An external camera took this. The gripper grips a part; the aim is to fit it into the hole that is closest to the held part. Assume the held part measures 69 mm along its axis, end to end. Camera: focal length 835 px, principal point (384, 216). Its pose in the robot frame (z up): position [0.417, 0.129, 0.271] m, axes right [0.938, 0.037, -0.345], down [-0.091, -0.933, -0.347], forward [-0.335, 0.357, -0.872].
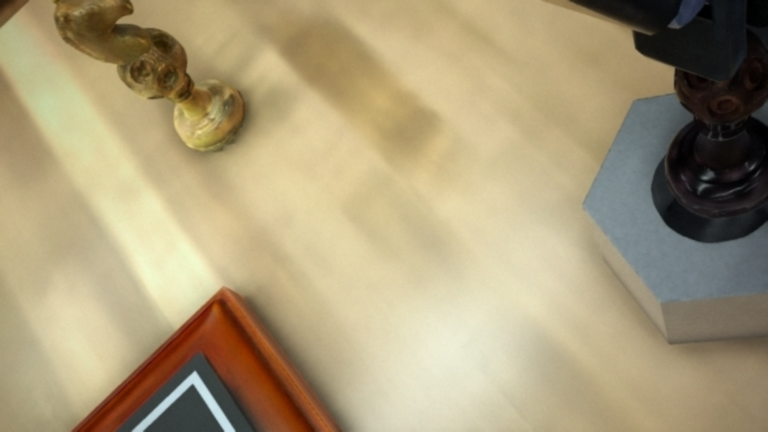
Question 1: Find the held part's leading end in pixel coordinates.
(723, 173)

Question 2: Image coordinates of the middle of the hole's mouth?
(713, 186)

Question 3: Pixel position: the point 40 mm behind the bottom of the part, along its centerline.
(719, 83)

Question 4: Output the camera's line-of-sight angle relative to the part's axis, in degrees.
30°

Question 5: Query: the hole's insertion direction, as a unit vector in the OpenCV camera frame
[0.34, 0.35, 0.87]

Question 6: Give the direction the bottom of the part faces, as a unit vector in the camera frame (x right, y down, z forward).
[0.35, 0.46, 0.81]

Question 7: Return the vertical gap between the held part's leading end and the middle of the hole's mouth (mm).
1.9 mm

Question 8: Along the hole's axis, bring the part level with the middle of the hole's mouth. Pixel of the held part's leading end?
(723, 176)

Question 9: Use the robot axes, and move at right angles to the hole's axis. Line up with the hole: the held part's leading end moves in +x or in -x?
-x

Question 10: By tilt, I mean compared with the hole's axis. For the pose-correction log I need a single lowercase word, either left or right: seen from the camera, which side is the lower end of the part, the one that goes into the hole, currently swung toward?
right

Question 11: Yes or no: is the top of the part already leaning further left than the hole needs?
yes

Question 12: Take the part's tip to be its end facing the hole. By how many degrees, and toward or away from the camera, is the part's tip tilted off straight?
7 degrees, toward the camera.

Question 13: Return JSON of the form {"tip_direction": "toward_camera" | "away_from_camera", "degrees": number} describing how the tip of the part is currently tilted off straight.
{"tip_direction": "toward_camera", "degrees": 7}

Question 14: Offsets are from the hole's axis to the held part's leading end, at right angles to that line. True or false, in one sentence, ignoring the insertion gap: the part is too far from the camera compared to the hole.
True, it is too far from the camera.

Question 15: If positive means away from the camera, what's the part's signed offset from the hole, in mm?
+2.9 mm

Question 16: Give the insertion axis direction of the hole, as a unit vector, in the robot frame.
[0.00, 0.00, -1.00]

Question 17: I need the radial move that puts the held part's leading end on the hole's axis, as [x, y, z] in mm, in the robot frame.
[-2.5, -2.7, 0.0]

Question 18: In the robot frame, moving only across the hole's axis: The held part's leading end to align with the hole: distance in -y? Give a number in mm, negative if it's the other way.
2.7

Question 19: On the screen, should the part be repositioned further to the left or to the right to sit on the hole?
It should be repositioned further to the left.

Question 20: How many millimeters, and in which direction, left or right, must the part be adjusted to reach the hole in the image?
2.2 mm, left
